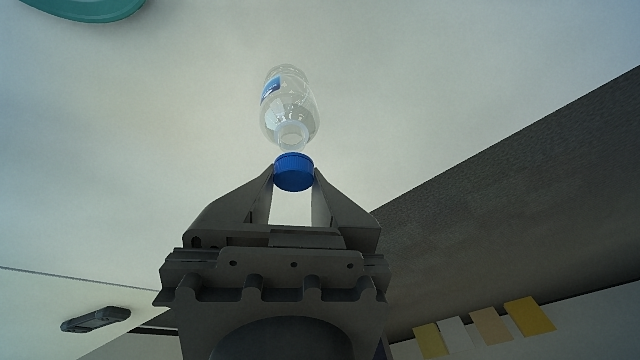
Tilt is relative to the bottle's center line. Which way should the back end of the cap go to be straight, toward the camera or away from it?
Toward the camera, by 10°.
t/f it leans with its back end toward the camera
false
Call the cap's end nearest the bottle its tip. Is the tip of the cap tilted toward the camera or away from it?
toward
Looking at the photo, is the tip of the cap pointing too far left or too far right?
It's pointing too far right.
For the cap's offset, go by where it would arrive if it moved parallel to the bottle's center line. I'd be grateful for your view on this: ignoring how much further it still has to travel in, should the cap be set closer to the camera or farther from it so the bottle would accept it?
farther
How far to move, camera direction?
2.2 mm away from the camera.
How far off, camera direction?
2.2 mm too close to the camera.
